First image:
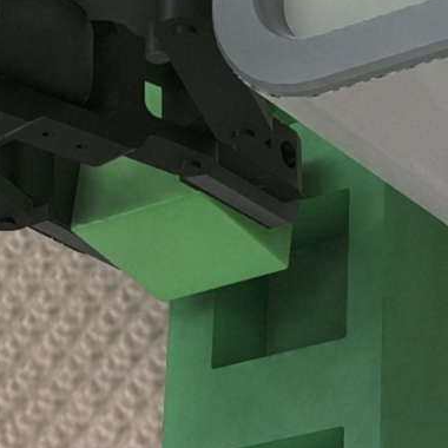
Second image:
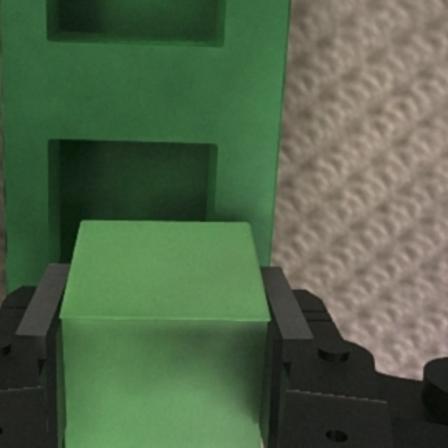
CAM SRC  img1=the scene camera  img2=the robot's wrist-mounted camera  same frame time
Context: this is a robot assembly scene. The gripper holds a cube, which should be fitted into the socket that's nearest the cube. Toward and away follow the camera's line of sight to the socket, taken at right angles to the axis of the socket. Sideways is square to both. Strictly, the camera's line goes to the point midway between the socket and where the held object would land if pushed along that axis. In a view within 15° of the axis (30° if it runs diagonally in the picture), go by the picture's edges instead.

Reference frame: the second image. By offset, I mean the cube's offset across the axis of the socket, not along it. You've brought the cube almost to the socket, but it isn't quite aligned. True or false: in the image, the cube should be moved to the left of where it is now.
True
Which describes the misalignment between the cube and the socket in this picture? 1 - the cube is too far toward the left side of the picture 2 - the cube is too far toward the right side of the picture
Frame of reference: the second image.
2
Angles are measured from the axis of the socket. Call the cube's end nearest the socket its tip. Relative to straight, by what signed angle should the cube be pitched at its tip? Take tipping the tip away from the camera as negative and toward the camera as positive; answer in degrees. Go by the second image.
-7°
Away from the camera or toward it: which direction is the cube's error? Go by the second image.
Away from the camera.
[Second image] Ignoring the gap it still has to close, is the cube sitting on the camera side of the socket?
No
